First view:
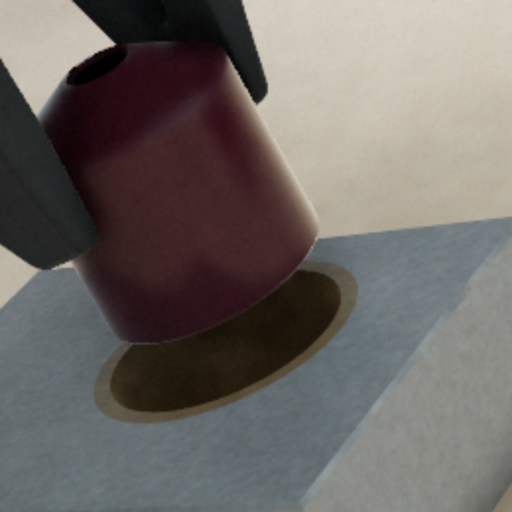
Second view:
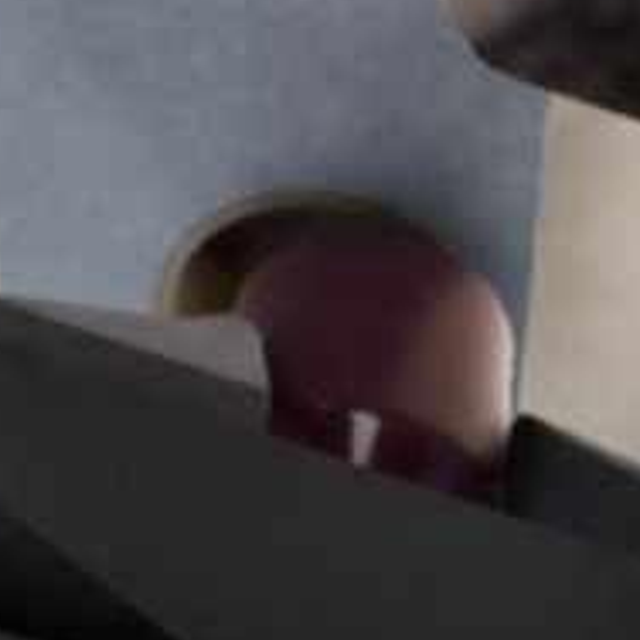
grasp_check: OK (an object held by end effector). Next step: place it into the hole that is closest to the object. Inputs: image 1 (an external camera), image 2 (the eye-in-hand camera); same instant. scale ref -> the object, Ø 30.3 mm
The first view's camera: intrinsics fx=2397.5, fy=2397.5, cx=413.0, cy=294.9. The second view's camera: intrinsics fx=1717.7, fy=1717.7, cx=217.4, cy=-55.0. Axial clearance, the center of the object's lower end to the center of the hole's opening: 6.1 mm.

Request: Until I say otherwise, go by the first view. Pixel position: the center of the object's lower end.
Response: (213, 272)

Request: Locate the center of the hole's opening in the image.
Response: (225, 338)

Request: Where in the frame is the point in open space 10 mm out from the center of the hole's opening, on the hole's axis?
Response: (193, 273)

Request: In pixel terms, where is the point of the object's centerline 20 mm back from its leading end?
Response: (141, 144)

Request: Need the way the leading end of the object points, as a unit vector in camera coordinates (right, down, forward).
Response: [0.41, 0.79, 0.45]

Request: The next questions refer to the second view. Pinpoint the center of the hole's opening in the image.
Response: (312, 317)

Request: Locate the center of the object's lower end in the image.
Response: (370, 338)

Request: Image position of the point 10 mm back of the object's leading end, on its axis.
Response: (362, 403)

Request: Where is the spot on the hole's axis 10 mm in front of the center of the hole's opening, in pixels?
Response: (307, 380)

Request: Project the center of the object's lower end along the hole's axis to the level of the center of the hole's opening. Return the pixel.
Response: (371, 301)

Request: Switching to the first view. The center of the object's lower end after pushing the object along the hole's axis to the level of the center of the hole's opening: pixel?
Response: (232, 311)

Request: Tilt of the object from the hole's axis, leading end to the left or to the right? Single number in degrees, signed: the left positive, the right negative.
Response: -4

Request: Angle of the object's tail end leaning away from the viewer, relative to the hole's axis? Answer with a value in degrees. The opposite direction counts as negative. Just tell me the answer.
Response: -2

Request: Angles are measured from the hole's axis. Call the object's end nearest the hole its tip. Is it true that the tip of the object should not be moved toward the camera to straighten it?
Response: No

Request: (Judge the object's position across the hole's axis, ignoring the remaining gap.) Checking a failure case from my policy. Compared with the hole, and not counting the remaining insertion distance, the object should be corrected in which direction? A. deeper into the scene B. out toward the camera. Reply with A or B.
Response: B
